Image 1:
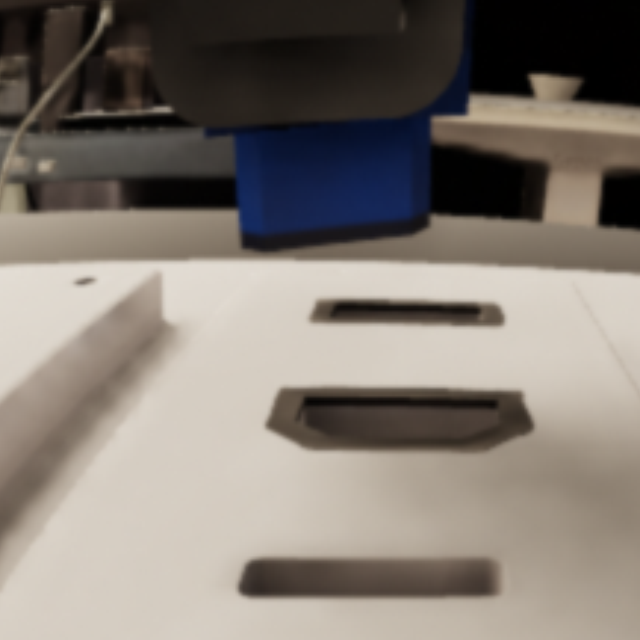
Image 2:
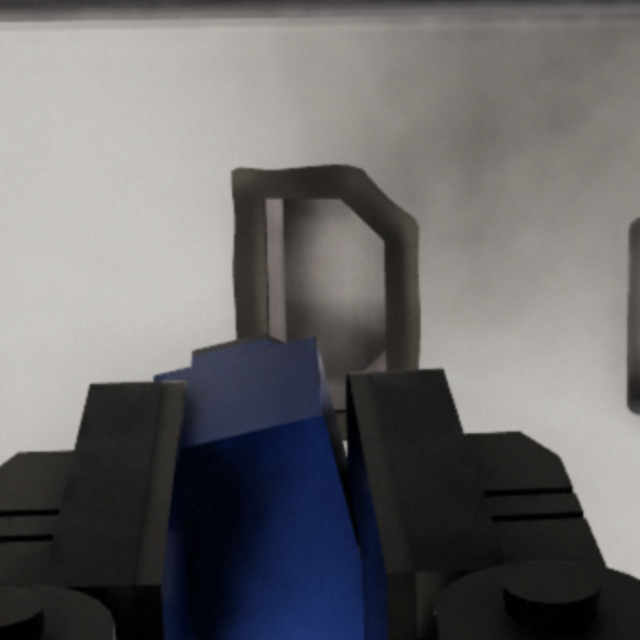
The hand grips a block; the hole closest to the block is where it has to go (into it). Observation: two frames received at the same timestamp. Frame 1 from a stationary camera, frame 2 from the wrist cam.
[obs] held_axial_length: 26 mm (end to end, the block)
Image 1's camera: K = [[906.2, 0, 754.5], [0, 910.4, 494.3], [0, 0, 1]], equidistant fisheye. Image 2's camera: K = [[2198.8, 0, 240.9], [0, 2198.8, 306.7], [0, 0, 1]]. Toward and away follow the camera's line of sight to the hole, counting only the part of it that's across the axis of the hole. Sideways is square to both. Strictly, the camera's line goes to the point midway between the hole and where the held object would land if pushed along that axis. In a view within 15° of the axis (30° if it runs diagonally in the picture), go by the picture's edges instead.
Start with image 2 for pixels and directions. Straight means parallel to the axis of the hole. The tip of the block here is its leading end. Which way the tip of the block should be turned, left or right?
It should be turned to the right.
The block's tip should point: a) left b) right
b
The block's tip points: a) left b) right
a
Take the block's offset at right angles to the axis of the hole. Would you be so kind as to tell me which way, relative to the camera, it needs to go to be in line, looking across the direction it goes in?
Toward the camera
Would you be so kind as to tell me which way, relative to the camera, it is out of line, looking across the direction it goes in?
Away from the camera
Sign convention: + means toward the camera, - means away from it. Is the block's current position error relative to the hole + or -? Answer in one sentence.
The error is -.
